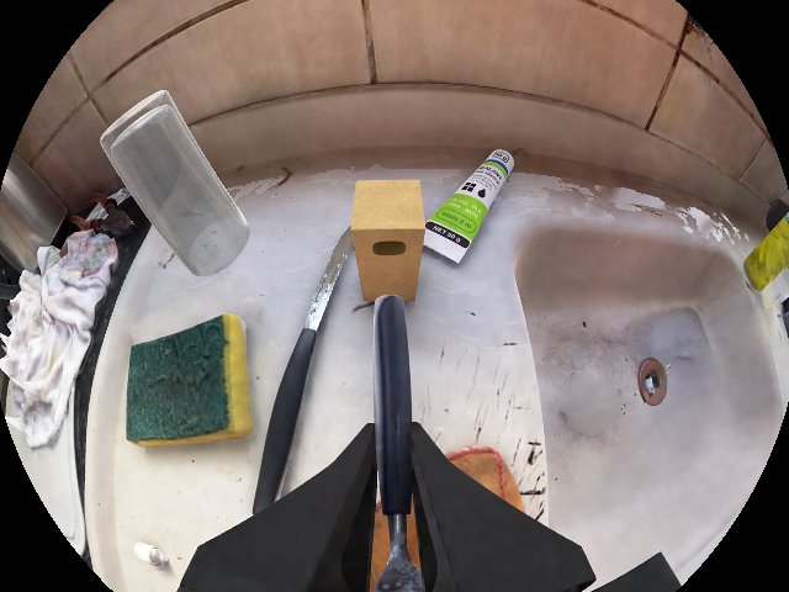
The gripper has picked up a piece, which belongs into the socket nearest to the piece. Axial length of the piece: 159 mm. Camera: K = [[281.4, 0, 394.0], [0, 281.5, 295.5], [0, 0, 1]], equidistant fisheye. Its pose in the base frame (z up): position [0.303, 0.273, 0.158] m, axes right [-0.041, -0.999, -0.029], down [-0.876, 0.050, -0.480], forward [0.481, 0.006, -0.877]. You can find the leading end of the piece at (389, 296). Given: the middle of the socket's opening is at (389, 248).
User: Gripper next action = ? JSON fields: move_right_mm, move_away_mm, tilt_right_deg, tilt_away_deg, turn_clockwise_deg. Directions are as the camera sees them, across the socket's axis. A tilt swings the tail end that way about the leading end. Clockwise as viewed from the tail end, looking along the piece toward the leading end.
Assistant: {"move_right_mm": 0.3, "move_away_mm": -1.9, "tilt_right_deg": -1, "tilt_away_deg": 1, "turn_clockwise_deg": 0}
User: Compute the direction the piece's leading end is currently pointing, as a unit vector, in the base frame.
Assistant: [1.00, -0.01, -0.02]
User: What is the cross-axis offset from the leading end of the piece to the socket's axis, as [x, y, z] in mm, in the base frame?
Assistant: [0.0, -0.3, 1.9]
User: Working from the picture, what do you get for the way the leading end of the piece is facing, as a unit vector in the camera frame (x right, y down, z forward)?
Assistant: [-0.03, -0.87, 0.49]
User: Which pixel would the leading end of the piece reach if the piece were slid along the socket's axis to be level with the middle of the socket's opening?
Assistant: (388, 250)
